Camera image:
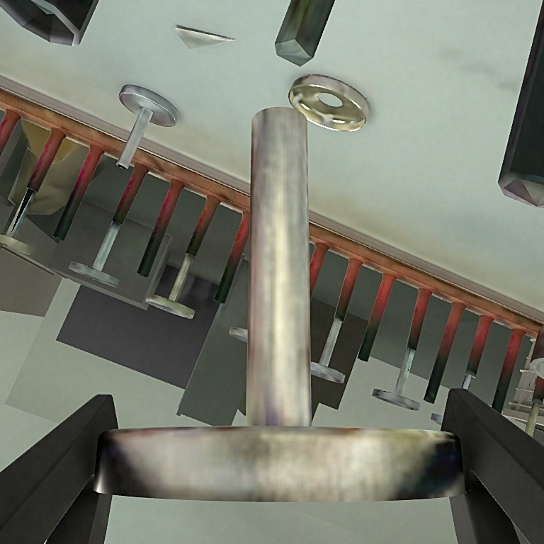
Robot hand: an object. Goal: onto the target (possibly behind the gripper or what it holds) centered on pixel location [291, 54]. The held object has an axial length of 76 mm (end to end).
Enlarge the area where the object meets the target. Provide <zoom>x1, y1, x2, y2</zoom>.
<zoom>160, 30, 390, 260</zoom>
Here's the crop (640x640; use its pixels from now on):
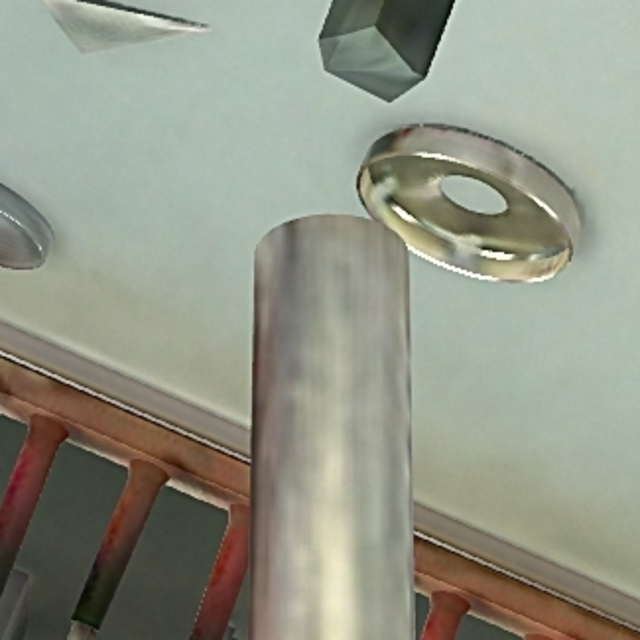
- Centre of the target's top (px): (366, 70)
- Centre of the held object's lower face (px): (331, 258)
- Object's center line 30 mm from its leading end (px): (330, 612)
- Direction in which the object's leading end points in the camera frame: [0.01, -0.95, 0.30]
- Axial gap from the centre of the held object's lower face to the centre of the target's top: 12.7 mm
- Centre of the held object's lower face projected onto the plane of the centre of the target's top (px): (388, 120)
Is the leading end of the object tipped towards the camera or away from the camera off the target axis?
Away
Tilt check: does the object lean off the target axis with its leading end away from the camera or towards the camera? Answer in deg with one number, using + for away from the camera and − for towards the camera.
+11
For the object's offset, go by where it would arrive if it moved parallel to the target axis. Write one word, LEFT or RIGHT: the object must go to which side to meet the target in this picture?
LEFT
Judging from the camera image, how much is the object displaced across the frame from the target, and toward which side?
3.1 mm toward the right
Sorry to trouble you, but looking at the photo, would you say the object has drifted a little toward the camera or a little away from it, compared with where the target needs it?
away
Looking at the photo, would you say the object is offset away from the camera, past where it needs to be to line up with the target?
Yes
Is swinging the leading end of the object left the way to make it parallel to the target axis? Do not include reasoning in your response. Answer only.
No
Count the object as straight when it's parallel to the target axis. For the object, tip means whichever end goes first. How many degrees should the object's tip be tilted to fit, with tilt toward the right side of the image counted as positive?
19°
